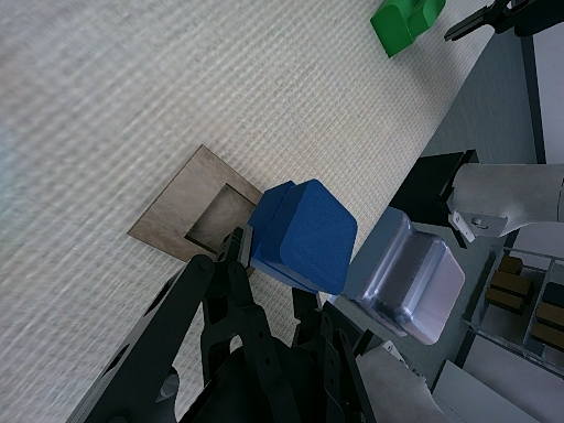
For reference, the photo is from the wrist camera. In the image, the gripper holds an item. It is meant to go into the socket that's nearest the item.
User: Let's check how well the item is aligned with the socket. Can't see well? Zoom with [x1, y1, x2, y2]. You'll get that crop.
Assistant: [110, 120, 340, 350]
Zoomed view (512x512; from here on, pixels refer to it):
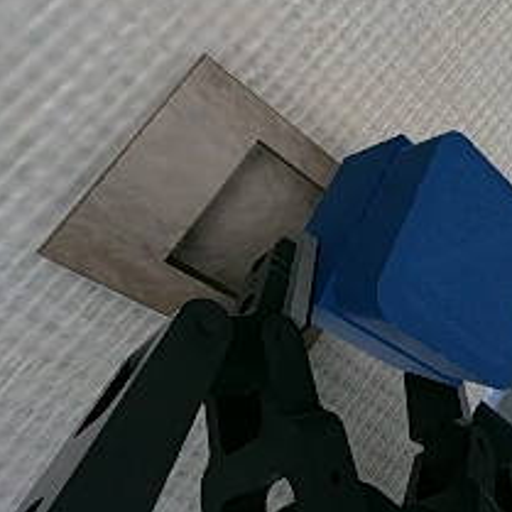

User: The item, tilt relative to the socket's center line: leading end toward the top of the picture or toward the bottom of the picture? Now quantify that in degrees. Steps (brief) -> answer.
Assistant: Leading end at [368, 262]
50 mm back along its center line: [460, 259]
If it were straight, that would be at [437, 304]
The difference has a component of 37.7 px toward the top of the picture
At about 3.16 px/mm, that's 37.7 / 3.16 = 11.9 mm
Its back end leans asin(11.9 / 50) = 14° that way, so its leading end points toward the bottom of the picture
Answer: down, 14°

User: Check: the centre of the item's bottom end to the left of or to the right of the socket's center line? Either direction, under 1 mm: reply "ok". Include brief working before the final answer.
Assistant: Leading end at [368, 262], socket at [274, 238]
Gap along the axis ≈ 35.8 mm
Pushed straight in, it lands at [338, 244]
Its miss has a component of 64.4 px to the right
Scale that way ≈ 2.08 px/mm
Offset = 64.4 / 2.08 = 31.0 mm
Answer: right

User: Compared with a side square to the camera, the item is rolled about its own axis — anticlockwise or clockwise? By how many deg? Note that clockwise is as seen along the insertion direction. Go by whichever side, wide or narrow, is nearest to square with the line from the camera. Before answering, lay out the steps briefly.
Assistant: Across its leading end, its midline runs from [335, 335] to [397, 200]
Square to the camera, that would run from [370, 342] to [367, 187]
So it's rolled about 31° clockwise
Answer: clockwise, 31°

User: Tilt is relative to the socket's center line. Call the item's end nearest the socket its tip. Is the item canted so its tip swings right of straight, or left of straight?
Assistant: Left

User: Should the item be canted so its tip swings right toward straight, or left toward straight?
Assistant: Right

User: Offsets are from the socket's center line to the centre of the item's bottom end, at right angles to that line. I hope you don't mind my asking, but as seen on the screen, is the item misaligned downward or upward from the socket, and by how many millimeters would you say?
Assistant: Downward, 5.9 mm

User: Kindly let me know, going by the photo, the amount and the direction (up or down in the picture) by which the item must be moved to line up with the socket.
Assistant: Up, 5.9 mm
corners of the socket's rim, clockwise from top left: [258, 138], [364, 219], [288, 329], [163, 261]
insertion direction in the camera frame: [-0.44, -0.12, 0.89]
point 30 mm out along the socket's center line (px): [289, 253]
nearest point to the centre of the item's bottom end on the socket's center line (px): [293, 257]
